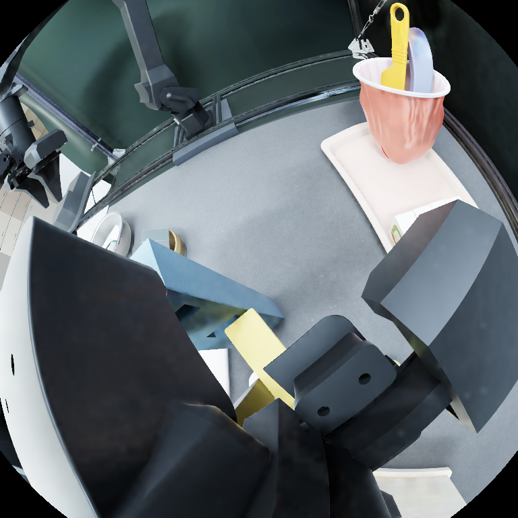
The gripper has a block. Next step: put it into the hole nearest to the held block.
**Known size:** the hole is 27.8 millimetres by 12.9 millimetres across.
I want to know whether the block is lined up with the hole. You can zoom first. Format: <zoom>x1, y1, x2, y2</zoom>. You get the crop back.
<zoom>170, 270, 300, 400</zoom>
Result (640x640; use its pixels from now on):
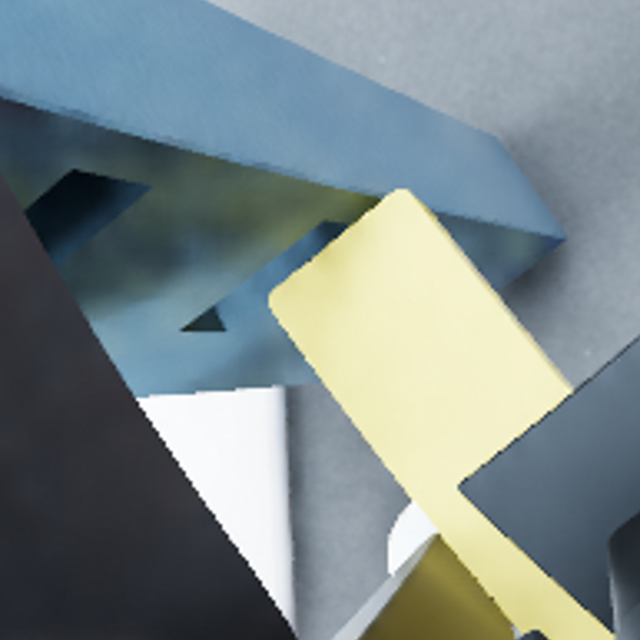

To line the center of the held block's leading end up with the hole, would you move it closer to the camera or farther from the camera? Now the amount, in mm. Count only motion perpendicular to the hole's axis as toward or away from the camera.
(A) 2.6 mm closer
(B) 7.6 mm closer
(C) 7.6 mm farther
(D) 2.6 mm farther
D

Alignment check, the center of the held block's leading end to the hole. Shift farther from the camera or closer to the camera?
Farther

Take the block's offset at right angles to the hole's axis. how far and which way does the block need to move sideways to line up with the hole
10.9 mm left

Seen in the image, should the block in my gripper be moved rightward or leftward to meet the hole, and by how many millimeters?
Leftward, 10.9 mm

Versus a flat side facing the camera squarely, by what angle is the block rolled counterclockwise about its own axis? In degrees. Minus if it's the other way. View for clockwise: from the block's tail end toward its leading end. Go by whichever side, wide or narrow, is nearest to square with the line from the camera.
8

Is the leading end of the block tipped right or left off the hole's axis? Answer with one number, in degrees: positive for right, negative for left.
-5

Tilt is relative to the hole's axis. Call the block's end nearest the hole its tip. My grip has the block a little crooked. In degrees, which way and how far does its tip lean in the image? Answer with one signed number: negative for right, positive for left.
5°

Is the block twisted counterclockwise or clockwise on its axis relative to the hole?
Clockwise

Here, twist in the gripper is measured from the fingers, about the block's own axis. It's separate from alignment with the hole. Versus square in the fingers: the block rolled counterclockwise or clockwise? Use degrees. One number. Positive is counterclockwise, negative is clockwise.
-9

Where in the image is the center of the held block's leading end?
(342, 245)

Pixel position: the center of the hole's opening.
(272, 280)

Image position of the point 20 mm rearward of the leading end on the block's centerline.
(429, 358)

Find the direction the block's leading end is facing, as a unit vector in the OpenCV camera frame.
[-0.60, -0.68, 0.42]

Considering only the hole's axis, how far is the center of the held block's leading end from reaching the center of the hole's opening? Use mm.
1.5 mm

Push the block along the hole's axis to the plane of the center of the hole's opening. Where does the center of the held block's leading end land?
(336, 236)

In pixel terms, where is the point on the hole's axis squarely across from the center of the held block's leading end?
(277, 289)

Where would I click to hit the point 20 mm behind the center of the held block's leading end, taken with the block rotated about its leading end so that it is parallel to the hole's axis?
(417, 365)
